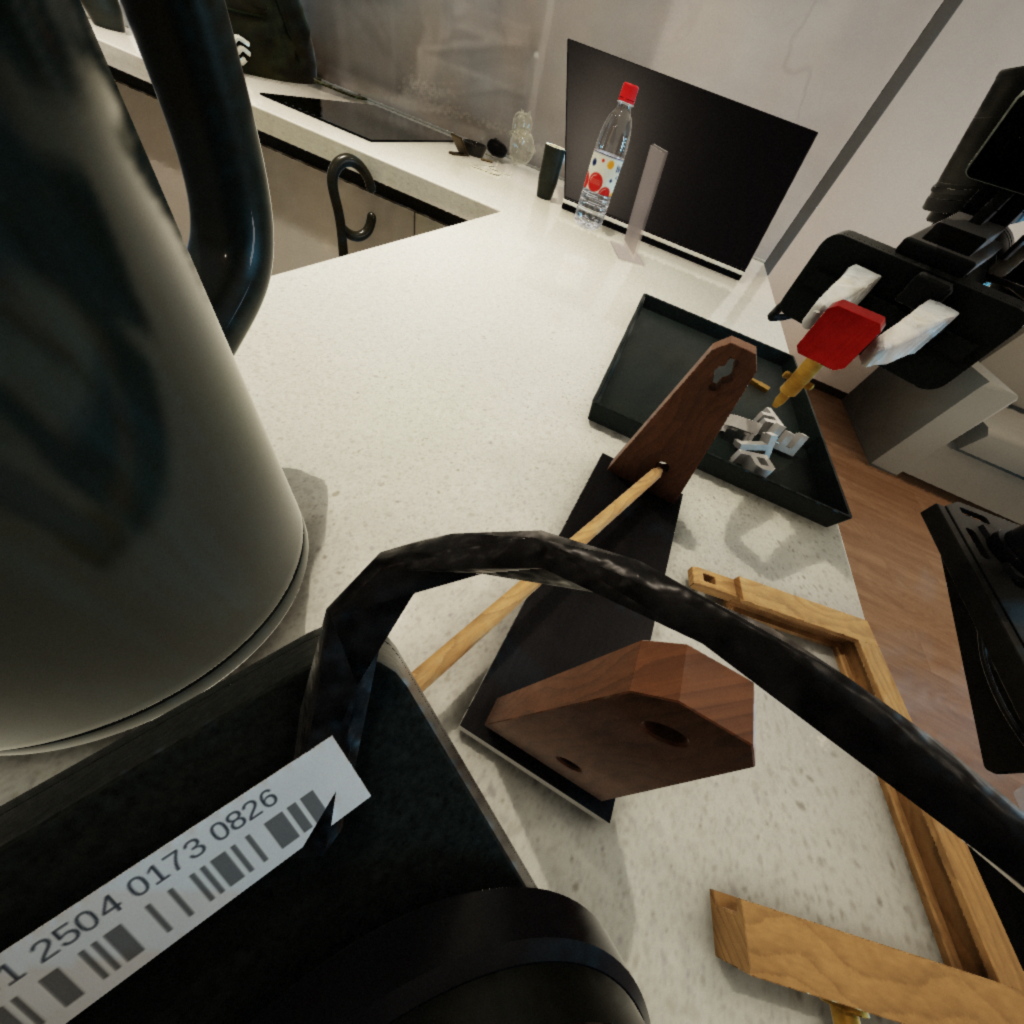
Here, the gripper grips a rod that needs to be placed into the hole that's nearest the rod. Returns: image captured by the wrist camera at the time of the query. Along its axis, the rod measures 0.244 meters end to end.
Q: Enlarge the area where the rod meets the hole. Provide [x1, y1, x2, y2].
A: [610, 420, 710, 520]
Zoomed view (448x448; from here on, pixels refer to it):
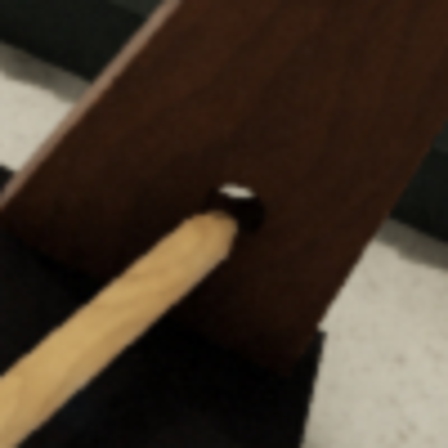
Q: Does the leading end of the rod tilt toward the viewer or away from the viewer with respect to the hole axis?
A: Away
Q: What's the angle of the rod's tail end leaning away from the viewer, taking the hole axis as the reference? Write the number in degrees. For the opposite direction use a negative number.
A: -7
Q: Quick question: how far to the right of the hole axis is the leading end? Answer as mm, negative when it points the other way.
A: -0.8
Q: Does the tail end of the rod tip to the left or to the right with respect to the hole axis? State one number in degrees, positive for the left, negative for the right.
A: +16
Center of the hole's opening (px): [230, 212]
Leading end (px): [220, 226]
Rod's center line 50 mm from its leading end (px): [63, 362]
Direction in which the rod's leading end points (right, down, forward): [0.68, -0.45, 0.58]
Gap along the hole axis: 4.3 mm
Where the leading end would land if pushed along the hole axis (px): [224, 210]
